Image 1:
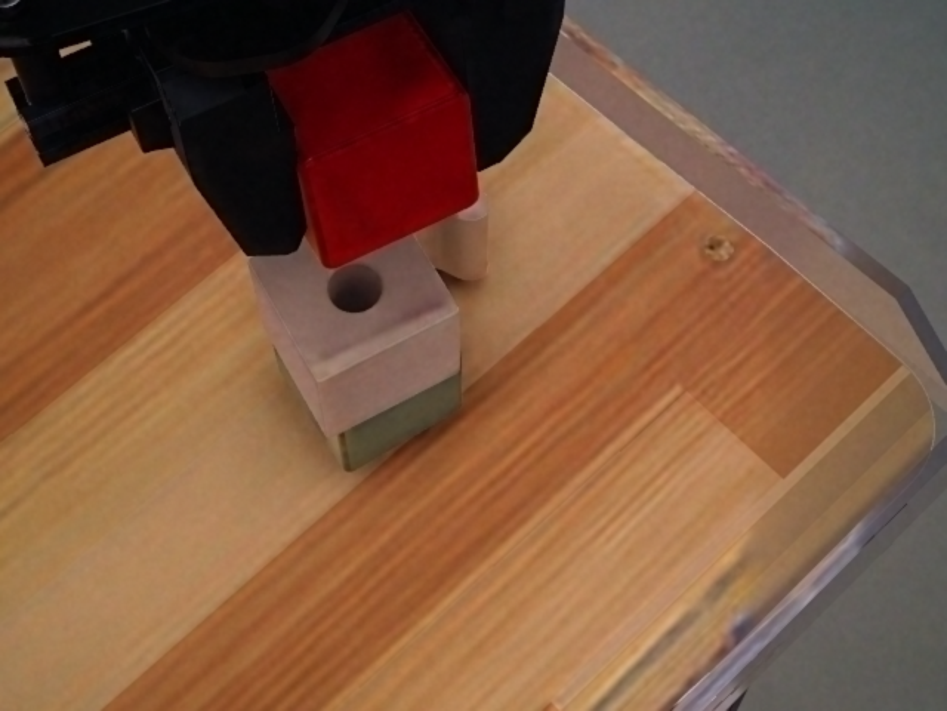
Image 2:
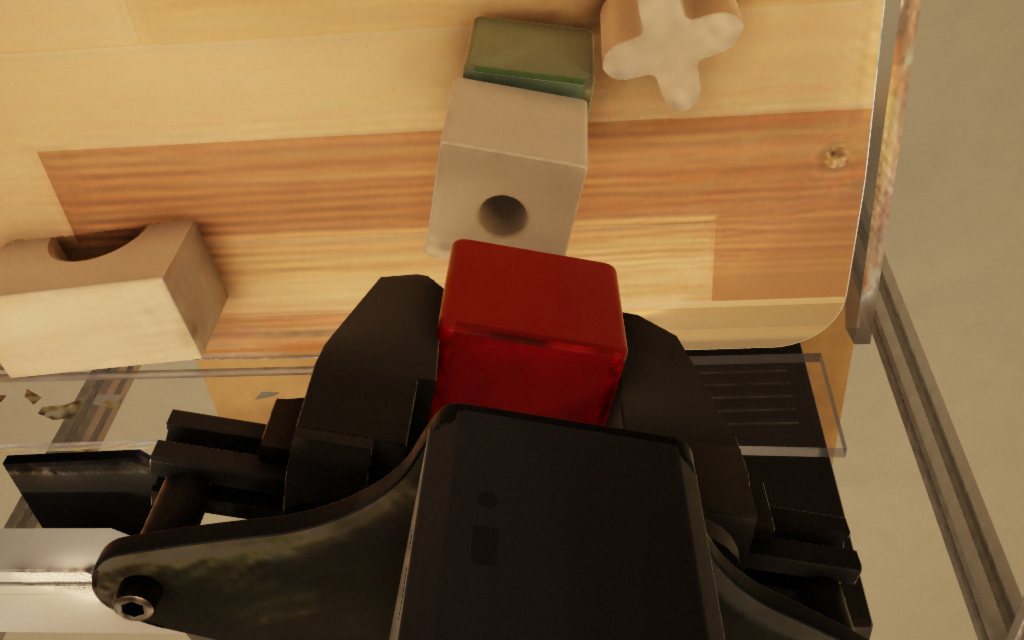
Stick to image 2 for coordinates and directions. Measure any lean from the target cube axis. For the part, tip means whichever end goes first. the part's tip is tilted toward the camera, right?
no
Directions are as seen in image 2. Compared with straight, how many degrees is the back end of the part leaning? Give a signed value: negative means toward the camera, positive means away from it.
-8°
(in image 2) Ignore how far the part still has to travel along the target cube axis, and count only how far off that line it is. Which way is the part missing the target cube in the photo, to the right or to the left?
It's missing it to the right.
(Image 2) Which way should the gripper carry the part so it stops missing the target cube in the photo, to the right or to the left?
It should carry it to the left.
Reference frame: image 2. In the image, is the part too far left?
No
